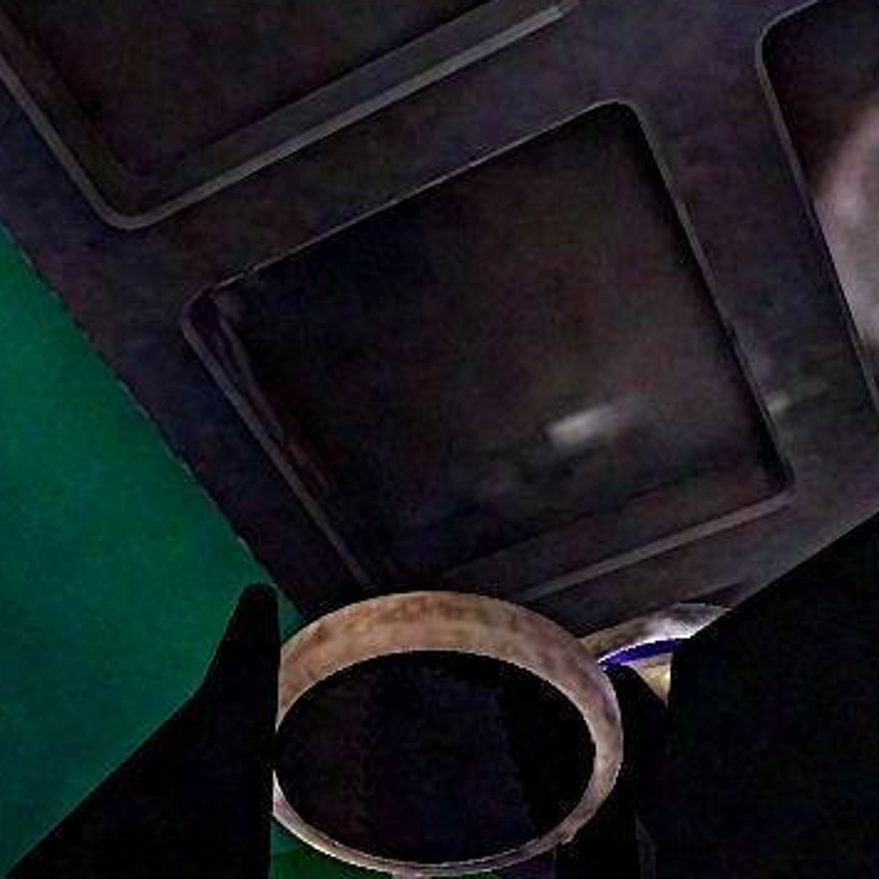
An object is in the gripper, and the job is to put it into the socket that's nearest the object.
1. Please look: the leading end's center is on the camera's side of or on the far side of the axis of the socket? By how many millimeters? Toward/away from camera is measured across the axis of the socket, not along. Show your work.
Leading end at (432, 717), socket at (501, 409)
Gap along the axis ≈ 35.0 mm
Pushed straight in, it lands at (427, 536)
Its miss has a component of 122.1 px away from the camera
Scale that way ≈ 5.81 px/mm
Offset = 122.1 / 5.81 = 21.0 mm
Final answer: far side, 21.0 mm

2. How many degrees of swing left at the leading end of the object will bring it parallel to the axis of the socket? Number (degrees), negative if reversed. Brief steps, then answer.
Leading end at (432, 717)
10 mm back along its center line: (433, 779)
If it were straight, that would be at (434, 780)
The difference has a component of 1.0 px left
At about 8.48 px/mm, that's 1.0 / 8.48 = 0.1 mm
Its rear end leans asin(0.1 / 10) = 1° that way, so its leading end points right
Final answer: 1
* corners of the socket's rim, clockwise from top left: (169, 310), (631, 89), (802, 498), (406, 643)
